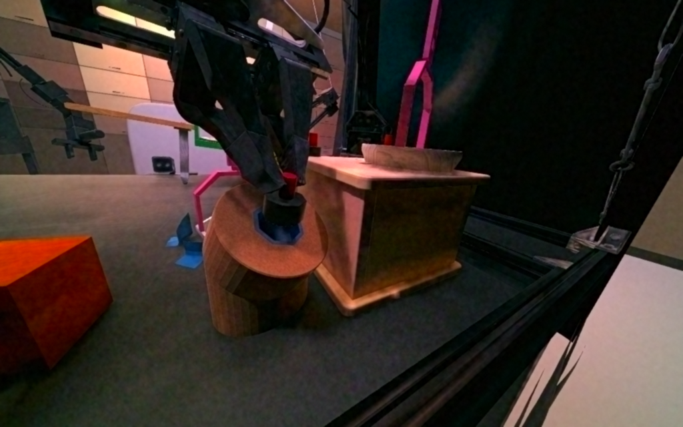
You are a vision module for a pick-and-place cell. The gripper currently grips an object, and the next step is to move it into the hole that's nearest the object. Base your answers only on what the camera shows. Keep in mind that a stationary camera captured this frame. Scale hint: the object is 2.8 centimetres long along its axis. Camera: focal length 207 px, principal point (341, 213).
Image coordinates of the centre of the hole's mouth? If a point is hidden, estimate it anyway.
(279, 223)

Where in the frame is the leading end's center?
(283, 216)

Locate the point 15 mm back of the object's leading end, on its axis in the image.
(286, 195)

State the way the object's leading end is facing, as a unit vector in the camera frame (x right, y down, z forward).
[-0.25, 0.87, 0.43]

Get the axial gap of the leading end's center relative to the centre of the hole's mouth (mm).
7.3

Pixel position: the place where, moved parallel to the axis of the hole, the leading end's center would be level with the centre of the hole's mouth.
(278, 223)

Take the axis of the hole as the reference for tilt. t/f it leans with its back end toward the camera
false

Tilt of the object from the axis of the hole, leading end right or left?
Right
